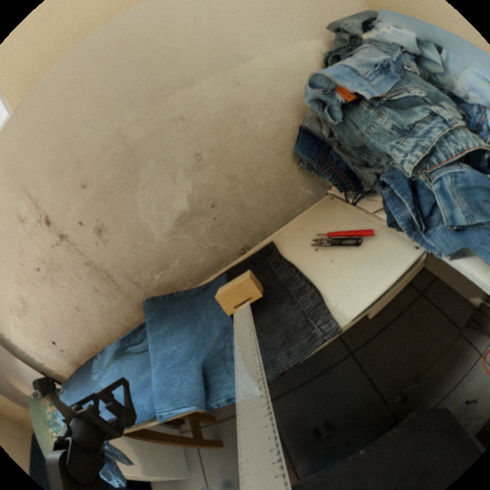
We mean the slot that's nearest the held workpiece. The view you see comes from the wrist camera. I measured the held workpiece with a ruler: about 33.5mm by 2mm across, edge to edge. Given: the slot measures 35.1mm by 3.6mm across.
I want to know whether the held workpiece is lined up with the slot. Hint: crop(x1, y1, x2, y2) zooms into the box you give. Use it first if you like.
crop(180, 260, 280, 360)
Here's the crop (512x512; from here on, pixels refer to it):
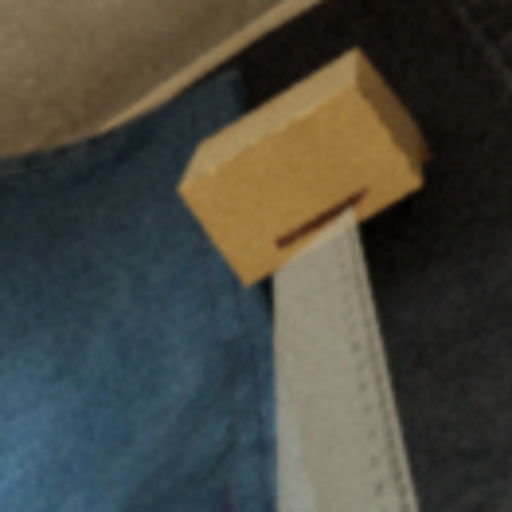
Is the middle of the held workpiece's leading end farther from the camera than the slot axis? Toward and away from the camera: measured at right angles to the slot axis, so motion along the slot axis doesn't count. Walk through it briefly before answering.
Leading end at (314, 242), slot at (323, 219)
Gap along the axis ≈ 4.0 mm
Pushed straight in, it lands at (314, 237)
Its miss has a component of 19.2 px farther from the camera
Scale that way ≈ 2.91 px/mm
Offset = 19.2 / 2.91 = 6.6 mm
=> yes
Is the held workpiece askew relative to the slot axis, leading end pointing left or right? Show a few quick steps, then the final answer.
Leading end at (314, 242)
50 mm back along its center line: (321, 311)
If it were straight, that would be at (305, 311)
The difference has a component of 16.4 px right
At about 3.67 px/mm, that's 16.4 / 3.67 = 4.5 mm
Its back end leans asin(4.5 / 50) = 5° that way, so its leading end points left
=> left
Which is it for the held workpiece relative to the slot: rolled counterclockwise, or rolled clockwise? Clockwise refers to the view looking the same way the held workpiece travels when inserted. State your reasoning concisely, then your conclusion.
Across its leading end, its midline runs from (275, 275) to (353, 207)
Matched to the slot, that would run from (269, 269) to (358, 214)
So it's rolled about 10° counterclockwise
=> counterclockwise
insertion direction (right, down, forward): [0.03, -0.11, 0.99]
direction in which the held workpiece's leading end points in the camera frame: [-0.06, -0.11, 0.99]
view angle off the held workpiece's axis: 23°
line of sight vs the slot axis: 22°
